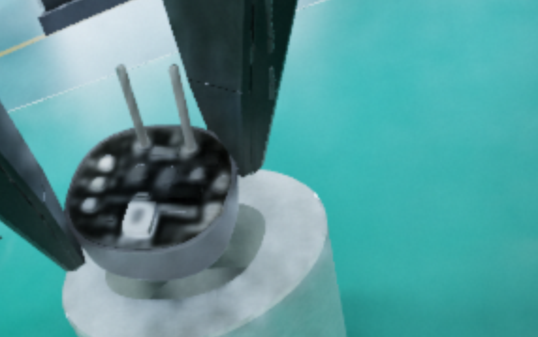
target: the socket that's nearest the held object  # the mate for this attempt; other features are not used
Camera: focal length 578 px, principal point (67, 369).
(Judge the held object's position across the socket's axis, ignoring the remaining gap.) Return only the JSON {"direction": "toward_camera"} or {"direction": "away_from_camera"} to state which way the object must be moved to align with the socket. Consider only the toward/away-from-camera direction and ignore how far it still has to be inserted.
{"direction": "toward_camera"}
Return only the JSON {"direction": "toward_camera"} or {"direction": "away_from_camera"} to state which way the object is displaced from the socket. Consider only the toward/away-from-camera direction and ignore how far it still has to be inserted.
{"direction": "away_from_camera"}
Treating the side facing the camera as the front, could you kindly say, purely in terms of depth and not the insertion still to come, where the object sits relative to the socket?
Behind it
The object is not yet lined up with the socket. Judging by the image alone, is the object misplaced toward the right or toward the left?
Toward the left
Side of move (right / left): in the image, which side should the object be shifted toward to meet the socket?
Right
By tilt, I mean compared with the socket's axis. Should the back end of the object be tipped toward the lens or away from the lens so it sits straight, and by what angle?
Away from the lens, 21°
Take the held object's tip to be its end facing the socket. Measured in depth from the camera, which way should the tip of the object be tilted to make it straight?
Toward the camera
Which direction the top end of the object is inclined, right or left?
It is inclined to the right.
